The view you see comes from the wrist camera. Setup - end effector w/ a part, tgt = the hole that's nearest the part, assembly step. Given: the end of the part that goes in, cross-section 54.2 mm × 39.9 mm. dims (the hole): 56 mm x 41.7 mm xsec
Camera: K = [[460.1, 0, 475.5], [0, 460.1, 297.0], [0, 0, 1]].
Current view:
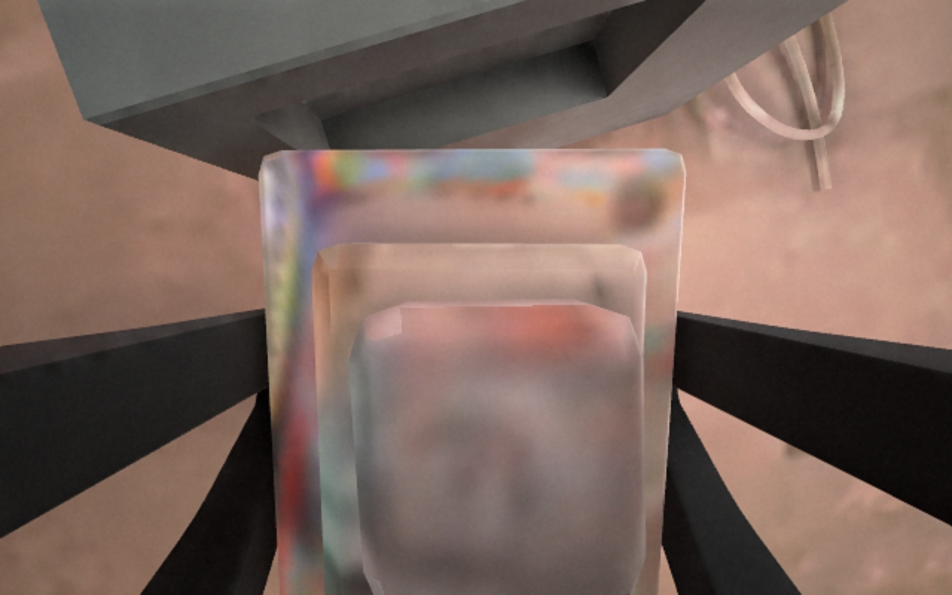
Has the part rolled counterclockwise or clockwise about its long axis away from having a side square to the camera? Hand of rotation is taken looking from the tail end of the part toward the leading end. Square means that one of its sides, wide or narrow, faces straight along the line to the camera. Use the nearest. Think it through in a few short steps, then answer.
Across its leading end, its midline runs from (309, 173) to (628, 169)
Square to the camera, that would run from (311, 173) to (630, 168)
So it's rolled about 2° clockwise
=> clockwise
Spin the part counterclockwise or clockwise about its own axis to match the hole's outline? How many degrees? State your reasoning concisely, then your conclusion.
Across its leading end, its midline runs from (309, 173) to (628, 169)
Matched to the hole, that would run from (309, 172) to (627, 169)
So it's rolled about 1° counterclockwise
=> clockwise, 1°
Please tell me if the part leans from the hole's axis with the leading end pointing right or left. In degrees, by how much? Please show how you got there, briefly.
Leading end at (471, 171)
50 mm back along its center line: (476, 457)
If it were straight, that would be at (551, 446)
The difference has a component of 74.8 px left
At about 5.56 px/mm, that's 74.8 / 5.56 = 13.5 mm
Its tail end leans asin(13.5 / 50) = 16° that way, so its leading end points right
=> right, 16°
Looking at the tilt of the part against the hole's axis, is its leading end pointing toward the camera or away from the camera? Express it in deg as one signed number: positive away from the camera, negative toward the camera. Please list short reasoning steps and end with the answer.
If it were straight, the part would be seen about 82° from end-on
It's seen about 81° from end-on
Its tail end leans 82 - 81 = 1° toward the camera, so its leading end points away from the camera
=> +1
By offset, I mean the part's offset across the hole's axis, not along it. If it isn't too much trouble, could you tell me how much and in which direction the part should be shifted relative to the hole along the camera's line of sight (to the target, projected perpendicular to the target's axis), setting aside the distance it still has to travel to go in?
3.7 mm toward the camera
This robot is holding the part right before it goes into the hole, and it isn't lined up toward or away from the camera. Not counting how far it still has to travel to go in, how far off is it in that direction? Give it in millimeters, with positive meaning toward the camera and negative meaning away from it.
-3.7 mm
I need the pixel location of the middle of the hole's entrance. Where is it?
(480, 104)
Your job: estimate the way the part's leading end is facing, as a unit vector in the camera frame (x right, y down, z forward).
[-0.02, -0.99, -0.12]
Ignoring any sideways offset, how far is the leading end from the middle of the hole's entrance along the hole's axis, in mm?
8.7 mm
